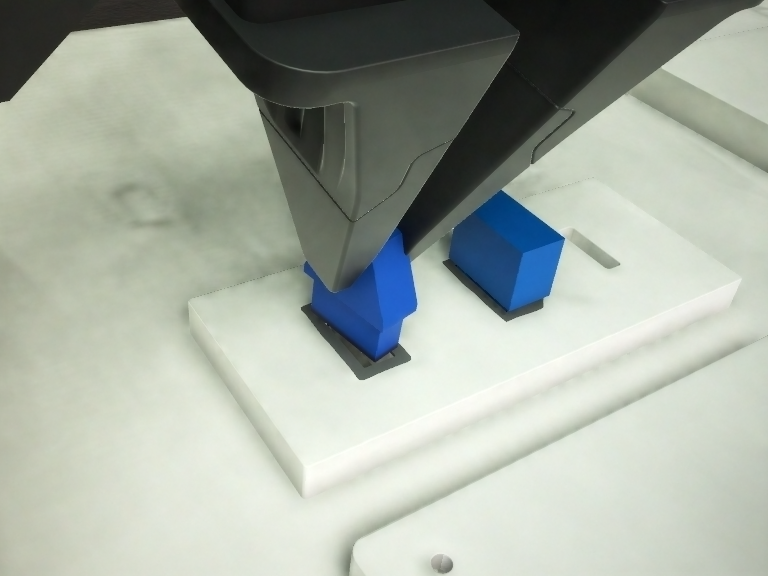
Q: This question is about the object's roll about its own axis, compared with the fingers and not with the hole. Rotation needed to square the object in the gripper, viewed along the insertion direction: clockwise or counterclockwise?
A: Clockwise

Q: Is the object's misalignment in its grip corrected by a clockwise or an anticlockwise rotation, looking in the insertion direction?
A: Clockwise

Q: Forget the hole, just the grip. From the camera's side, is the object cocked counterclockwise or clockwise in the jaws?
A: counterclockwise

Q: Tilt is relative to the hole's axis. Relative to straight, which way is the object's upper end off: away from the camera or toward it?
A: Its upper end is off toward the camera.

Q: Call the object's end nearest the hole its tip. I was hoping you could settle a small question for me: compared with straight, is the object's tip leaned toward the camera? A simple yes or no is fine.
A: No

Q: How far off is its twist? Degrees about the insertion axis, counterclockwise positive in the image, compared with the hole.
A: +14

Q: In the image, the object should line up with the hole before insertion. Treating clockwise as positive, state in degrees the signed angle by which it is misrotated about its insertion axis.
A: -14°

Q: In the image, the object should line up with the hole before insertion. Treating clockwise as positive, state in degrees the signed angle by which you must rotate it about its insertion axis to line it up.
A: +14°

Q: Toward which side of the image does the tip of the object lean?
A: Left

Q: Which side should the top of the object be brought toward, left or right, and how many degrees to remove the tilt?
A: Left, 2°
